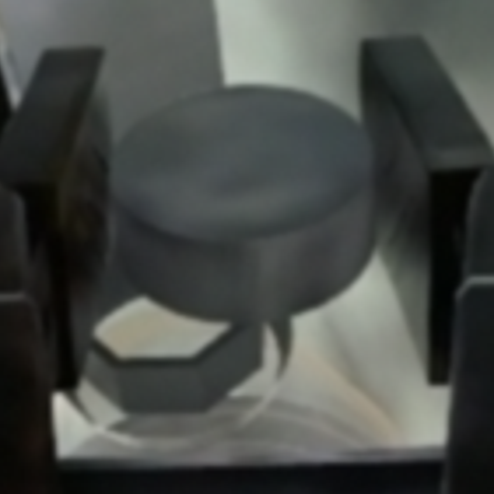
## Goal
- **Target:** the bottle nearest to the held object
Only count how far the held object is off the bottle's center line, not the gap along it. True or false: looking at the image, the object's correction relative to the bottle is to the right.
False
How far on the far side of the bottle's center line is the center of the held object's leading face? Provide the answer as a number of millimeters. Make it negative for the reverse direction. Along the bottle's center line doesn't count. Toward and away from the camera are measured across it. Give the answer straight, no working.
2.5
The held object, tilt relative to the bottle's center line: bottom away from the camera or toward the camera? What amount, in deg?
Toward, 6 deg
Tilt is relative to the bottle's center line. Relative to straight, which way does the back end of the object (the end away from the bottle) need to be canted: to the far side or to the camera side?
Camera side
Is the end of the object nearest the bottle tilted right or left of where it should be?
left
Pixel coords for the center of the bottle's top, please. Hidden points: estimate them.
(162, 291)
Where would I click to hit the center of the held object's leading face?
(246, 238)
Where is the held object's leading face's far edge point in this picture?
(231, 163)
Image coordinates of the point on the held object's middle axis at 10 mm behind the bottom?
(240, 163)
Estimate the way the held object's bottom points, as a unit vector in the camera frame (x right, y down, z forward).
[0.09, 0.82, 0.57]
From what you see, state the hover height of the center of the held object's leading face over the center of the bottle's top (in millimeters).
3.5 mm
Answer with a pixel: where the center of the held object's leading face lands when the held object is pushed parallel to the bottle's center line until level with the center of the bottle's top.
(249, 260)
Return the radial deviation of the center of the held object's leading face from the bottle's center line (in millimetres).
10.2 mm
